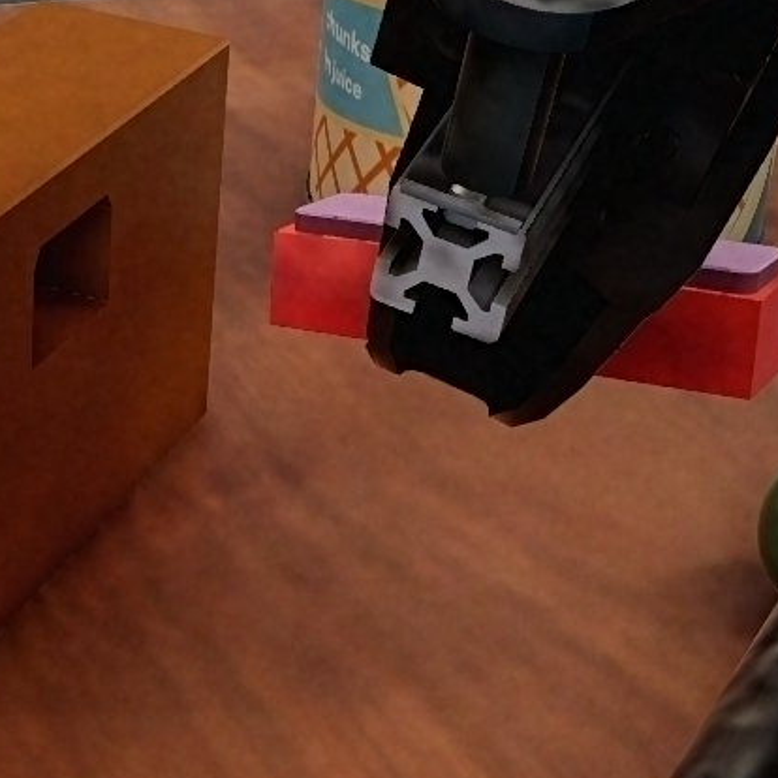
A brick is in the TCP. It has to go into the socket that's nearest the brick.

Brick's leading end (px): (303, 255)
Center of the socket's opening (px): (72, 278)
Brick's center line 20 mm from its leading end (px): (491, 281)
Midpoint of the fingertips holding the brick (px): (522, 330)
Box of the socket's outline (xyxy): [31, 189, 112, 370]
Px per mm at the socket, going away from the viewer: 4.0
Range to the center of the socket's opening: 22.7 cm
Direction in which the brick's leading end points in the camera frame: [-0.89, -0.16, 0.42]
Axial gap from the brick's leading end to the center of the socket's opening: 20 mm
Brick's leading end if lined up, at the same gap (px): (252, 324)
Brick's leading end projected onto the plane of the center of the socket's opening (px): (129, 212)
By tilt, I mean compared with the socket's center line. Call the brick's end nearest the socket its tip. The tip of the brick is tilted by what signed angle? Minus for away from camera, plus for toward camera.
-5.0°
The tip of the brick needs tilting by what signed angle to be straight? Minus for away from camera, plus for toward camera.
+5.0°
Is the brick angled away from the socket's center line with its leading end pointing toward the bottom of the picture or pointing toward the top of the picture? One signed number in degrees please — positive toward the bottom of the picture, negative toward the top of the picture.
5.1
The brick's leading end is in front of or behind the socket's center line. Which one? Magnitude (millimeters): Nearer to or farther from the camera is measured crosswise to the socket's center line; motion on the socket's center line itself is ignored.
Behind, 10 mm
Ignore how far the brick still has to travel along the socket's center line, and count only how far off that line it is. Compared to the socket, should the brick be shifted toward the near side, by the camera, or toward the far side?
Toward the near side, 10 mm.
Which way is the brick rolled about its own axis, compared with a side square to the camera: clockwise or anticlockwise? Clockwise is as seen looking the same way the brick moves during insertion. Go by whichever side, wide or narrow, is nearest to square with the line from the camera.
Anticlockwise
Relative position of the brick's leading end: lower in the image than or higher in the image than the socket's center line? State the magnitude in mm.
Higher, 8 mm
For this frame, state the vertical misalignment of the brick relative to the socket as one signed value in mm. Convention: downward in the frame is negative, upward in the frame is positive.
+8 mm
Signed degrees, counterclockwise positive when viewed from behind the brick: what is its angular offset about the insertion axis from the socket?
-12.7
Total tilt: 7.1°
